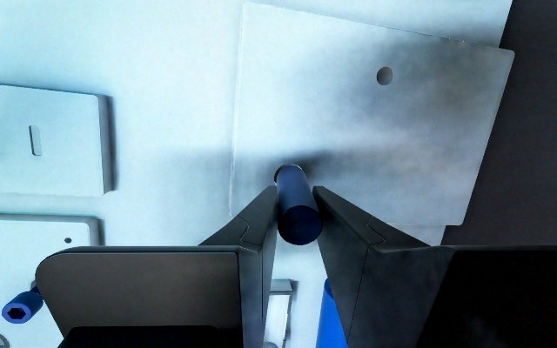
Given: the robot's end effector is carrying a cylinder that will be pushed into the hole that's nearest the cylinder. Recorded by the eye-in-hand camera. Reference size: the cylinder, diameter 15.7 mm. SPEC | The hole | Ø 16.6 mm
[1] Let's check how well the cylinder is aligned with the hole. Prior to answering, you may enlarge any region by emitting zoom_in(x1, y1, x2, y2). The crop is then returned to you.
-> zoom_in(220, 130, 340, 250)
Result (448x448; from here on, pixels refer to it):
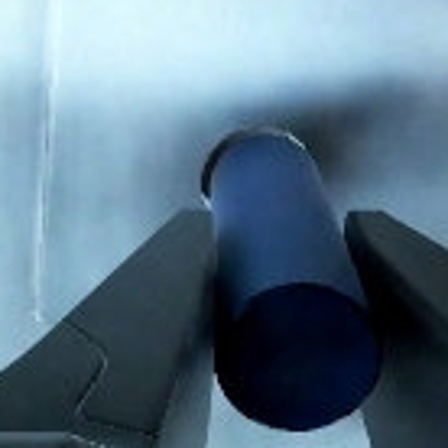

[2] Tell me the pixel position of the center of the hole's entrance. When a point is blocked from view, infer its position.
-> (258, 183)

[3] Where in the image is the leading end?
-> (265, 186)

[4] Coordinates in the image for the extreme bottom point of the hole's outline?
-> (258, 237)

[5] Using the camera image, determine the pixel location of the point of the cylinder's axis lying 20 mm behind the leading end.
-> (275, 240)

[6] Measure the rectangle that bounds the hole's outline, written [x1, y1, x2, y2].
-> [201, 127, 314, 237]

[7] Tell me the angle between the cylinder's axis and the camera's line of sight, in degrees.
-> 20°

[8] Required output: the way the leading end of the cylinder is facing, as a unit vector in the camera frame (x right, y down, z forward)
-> [-0.02, -0.31, 0.95]

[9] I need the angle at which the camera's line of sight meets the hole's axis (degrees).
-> 20°

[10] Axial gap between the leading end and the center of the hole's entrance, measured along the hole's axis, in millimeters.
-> 3.1 mm

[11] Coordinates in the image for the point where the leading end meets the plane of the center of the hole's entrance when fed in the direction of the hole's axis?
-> (260, 180)

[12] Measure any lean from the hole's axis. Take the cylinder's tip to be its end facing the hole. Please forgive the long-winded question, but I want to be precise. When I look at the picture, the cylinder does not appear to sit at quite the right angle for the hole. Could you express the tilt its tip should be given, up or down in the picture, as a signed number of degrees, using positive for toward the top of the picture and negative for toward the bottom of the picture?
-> -3°

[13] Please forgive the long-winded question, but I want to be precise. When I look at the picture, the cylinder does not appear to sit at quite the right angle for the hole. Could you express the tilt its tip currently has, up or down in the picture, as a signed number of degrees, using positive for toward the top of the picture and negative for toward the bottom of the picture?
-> +3°

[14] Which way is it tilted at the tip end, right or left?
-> right

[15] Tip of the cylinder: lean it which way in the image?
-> Left
